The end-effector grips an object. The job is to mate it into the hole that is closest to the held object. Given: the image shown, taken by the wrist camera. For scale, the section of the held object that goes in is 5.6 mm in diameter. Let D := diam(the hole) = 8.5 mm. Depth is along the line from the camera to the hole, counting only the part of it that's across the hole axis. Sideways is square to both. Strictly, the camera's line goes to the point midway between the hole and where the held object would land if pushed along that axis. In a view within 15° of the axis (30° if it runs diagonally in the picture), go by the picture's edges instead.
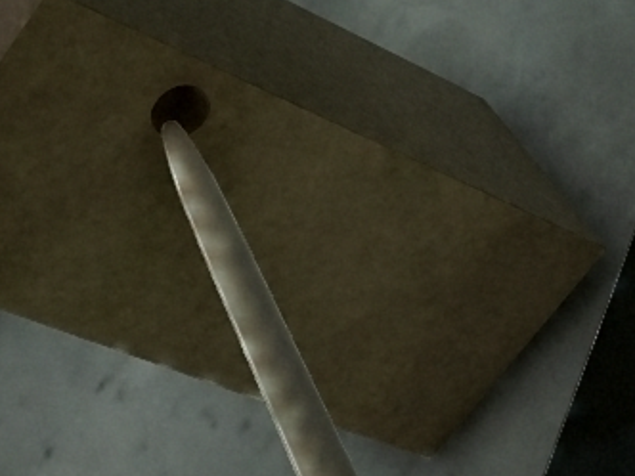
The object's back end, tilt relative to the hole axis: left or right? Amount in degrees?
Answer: 3 degrees left

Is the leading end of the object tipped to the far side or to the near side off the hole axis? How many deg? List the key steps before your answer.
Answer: Leading end at (169, 125)
50 mm back along its center line: (275, 362)
If it were straight, that would be at (304, 369)
The difference has a component of 19.2 px to the near side
At about 6.08 px/mm, that's 19.2 / 6.08 = 3.2 mm
Its back end leans asin(3.2 / 50) = 4° that way, so its leading end points to the far side
So: 4 degrees to the far side

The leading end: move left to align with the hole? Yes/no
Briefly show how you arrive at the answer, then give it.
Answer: Leading end at (169, 125), hole at (180, 111)
Gap along the axis ≈ 1.2 mm
Pushed straight in, it lands at (166, 120)
Its miss has a component of 16.9 px left
Scale that way ≈ 7.31 px/mm
Offset = 16.9 / 7.31 = 2.3 mm
So: No

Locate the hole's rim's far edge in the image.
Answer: (192, 132)

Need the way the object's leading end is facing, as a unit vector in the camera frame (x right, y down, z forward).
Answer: [-0.23, -0.46, 0.86]

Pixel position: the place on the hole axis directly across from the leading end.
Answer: (183, 116)

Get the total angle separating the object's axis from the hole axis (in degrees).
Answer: 5
